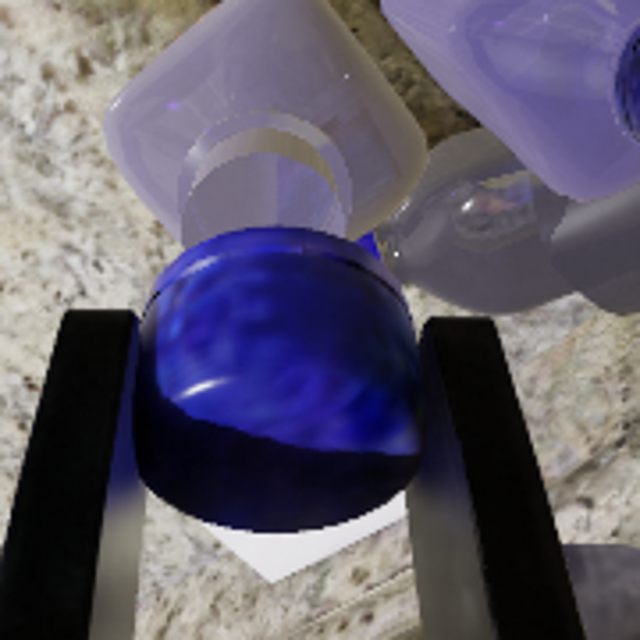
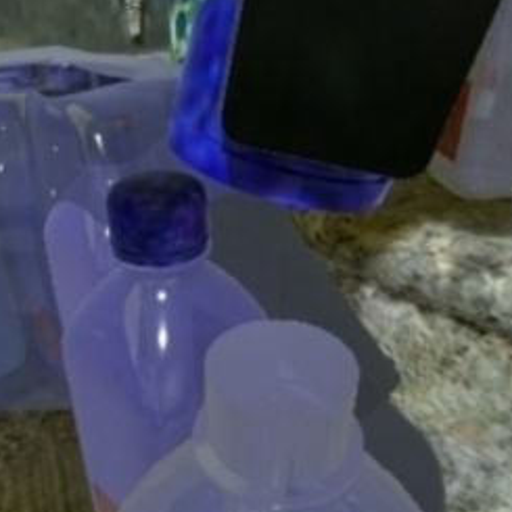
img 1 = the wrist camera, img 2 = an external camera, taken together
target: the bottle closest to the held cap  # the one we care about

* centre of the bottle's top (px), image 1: [263, 233]
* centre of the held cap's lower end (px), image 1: [276, 333]
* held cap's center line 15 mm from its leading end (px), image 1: [277, 438]
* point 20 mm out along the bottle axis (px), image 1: [262, 290]
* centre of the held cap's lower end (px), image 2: [275, 162]
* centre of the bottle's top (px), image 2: [280, 362]
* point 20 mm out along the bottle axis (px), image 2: [285, 259]
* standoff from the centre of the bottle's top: 35 mm
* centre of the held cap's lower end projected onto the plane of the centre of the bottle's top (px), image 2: [267, 357]
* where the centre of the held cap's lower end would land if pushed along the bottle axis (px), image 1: [273, 221]

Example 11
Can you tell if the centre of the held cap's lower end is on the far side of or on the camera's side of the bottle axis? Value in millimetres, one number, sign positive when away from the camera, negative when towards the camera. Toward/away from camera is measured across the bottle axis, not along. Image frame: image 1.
-2

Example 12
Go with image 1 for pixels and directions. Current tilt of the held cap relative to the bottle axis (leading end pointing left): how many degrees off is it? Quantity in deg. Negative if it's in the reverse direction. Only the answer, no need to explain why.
0

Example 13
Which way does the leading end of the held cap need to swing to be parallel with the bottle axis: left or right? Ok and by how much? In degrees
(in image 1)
0°

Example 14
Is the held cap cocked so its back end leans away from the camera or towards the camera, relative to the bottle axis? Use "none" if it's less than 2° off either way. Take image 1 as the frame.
away
